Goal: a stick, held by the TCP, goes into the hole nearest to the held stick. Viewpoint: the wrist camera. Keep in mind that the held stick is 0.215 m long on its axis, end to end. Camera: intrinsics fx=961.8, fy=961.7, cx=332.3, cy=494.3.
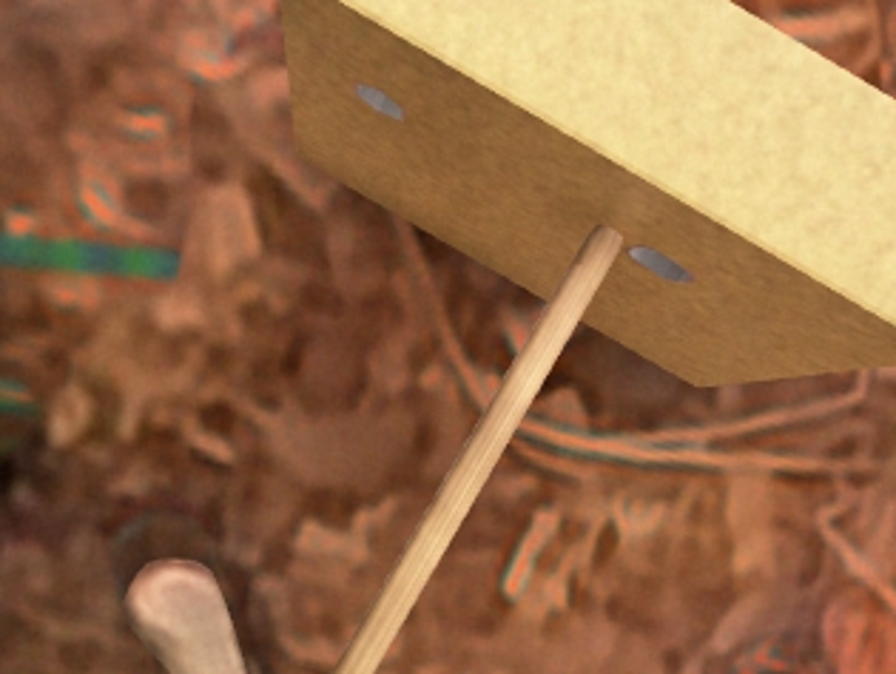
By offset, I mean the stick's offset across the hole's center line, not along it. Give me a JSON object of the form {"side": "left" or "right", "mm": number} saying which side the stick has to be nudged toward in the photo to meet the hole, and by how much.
{"side": "right", "mm": 8.9}
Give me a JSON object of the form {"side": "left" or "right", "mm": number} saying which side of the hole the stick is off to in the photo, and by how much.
{"side": "left", "mm": 8.9}
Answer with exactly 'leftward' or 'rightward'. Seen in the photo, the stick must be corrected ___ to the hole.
rightward
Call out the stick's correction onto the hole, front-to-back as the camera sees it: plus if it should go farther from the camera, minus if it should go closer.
+5.8 mm
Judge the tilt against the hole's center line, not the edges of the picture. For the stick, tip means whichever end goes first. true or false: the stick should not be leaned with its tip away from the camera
true
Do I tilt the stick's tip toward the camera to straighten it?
Yes.
